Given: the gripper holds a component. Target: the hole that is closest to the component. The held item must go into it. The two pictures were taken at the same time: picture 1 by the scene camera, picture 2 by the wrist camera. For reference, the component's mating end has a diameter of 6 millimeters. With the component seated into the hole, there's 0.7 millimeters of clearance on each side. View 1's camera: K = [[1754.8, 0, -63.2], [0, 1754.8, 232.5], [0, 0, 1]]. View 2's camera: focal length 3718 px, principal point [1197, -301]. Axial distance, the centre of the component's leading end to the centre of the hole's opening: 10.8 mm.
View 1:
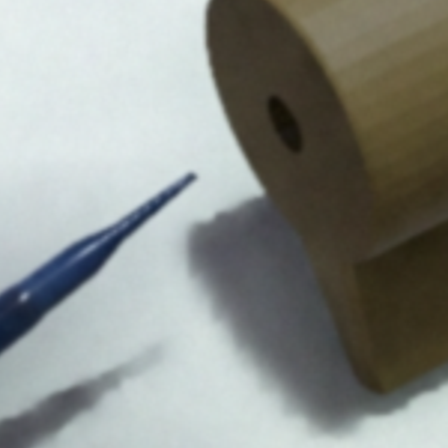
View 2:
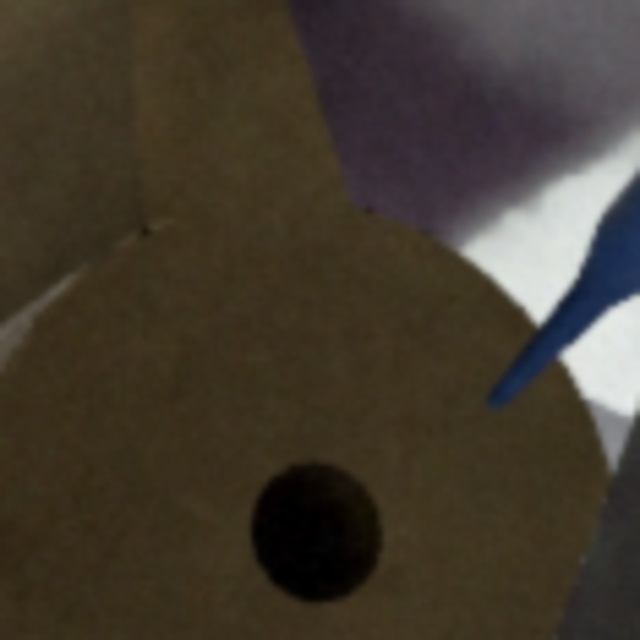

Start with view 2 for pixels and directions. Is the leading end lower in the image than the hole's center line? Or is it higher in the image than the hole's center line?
Higher

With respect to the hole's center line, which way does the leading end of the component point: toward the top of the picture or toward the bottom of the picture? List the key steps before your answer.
Leading end at [495, 401]
10 mm back along its center line: [579, 309]
If it were straight, that would be at [587, 351]
The difference has a component of 41.4 px toward the top of the picture
At about 19.64 px/mm, that's 41.4 / 19.64 = 2.1 mm
Its rear end leans asin(2.1 / 10) = 12° that way, so its leading end points toward the bottom of the picture
Final answer: Down

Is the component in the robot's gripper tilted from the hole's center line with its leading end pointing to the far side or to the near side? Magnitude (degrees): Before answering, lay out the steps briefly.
Leading end at [495, 401]
10 mm back along its center line: [579, 309]
If it were straight, that would be at [587, 351]
The difference has a component of 14.9 px to the far side
At about 16.9 px/mm, that's 14.9 / 16.9 = 0.9 mm
Its rear end leans asin(0.9 / 10) = 5° that way, so its leading end points to the near side
Final answer: Near side, 5°

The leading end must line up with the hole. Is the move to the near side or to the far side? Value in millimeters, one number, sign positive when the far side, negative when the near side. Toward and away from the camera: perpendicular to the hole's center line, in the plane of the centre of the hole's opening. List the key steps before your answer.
View 2: leading end at [495, 401], hole at [317, 532]
View 1: leading end at [194, 175], hole at [284, 124]
Let g be the gap along the axis, d the offset away from view 2's camera, and s the offset downward in view 2
s ≈ -1.6 mm
In view 2 it looks 11.0 mm out along the axis: 0.47 g + 0.88 d + 0.01 s = 11.0
In view 1 it looks 12.5 mm out along the axis: 0.94 g + 0.35 d - 0.05 s = 12.5
Solving: g = 10.7 mm, d = 6.8 mm
Final answer: -6.8
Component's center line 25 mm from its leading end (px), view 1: [33, 298]
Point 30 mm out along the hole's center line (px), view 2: [589, 388]
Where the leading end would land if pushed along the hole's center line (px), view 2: [403, 451]
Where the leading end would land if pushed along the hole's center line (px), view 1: [269, 138]

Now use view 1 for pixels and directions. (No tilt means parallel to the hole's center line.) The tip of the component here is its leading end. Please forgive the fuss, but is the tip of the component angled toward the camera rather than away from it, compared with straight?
Yes
